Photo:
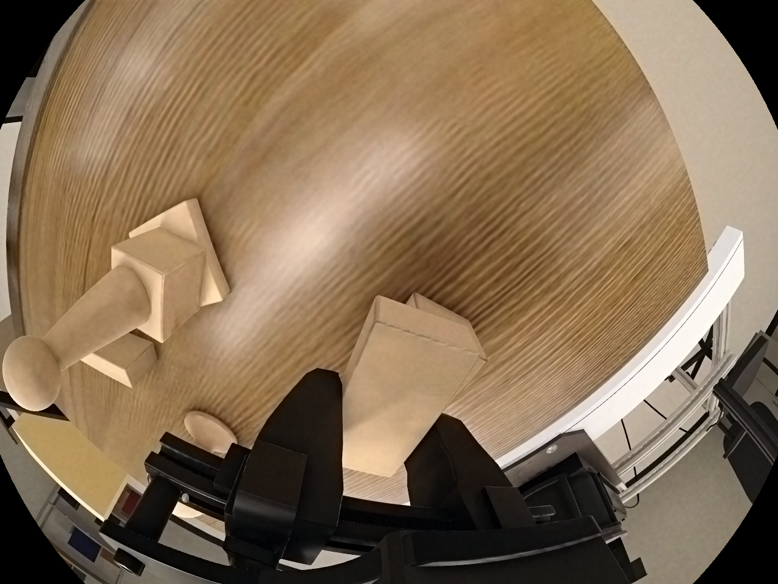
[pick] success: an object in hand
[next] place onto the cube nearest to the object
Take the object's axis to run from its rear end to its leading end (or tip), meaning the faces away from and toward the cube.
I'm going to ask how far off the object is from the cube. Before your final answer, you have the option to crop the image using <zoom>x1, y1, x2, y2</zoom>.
<zoom>170, 190, 510, 530</zoom>
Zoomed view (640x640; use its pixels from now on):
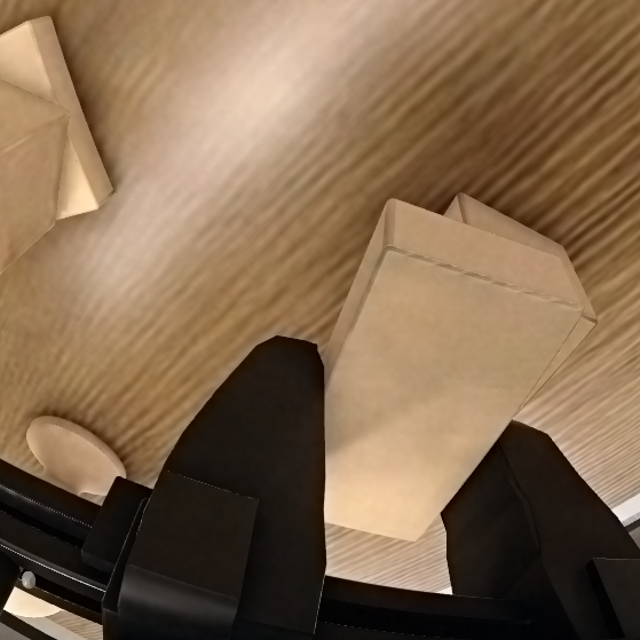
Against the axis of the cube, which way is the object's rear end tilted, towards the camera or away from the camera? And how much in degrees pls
1° towards
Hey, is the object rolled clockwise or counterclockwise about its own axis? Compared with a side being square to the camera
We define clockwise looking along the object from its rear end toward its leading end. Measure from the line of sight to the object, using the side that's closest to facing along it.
clockwise
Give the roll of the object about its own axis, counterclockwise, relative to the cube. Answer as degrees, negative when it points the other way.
+7
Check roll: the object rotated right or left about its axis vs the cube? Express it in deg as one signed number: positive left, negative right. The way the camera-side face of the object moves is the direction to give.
+7
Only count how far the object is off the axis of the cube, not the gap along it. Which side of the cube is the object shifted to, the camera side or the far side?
The camera side, 6 mm.
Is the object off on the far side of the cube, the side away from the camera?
No
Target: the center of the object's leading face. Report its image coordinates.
(404, 374)
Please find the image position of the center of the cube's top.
(497, 351)
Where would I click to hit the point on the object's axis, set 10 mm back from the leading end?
(404, 416)
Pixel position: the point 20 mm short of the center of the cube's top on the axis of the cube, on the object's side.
(513, 429)
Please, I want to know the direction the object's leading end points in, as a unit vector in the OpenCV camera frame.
[-0.02, -0.40, 0.92]
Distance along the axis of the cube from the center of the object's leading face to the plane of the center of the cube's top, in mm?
10 mm
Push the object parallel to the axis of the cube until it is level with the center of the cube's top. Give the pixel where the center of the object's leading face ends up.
(404, 336)
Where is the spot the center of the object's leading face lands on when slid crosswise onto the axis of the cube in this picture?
(505, 389)
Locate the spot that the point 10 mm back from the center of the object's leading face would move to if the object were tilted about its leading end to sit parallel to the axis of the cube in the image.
(404, 417)
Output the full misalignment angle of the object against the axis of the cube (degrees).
1
